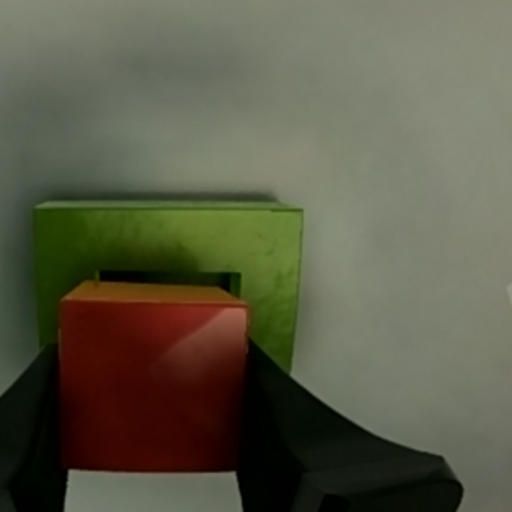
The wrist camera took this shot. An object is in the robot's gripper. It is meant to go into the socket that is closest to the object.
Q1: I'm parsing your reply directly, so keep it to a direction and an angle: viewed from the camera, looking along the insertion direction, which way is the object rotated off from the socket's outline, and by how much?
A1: clockwise 2°
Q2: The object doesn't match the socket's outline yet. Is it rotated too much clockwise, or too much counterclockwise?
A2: It's rotated too much clockwise.
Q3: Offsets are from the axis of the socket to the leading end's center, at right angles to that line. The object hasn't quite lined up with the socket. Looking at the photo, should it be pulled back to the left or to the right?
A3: It should be pulled back to the right.
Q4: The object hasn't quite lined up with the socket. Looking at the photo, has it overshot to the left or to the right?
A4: It has overshot to the left.
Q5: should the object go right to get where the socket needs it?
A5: yes
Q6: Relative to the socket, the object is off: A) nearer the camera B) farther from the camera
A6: A
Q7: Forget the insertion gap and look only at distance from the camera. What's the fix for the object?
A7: Move it away from the camera.
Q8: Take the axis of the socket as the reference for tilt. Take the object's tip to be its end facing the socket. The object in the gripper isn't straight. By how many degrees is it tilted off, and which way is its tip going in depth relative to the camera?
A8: 9°, tip away from the camera
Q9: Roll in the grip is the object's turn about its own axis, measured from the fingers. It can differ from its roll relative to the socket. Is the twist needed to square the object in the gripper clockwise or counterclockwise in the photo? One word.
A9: counterclockwise
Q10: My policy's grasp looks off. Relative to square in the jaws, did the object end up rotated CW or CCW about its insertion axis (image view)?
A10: CW
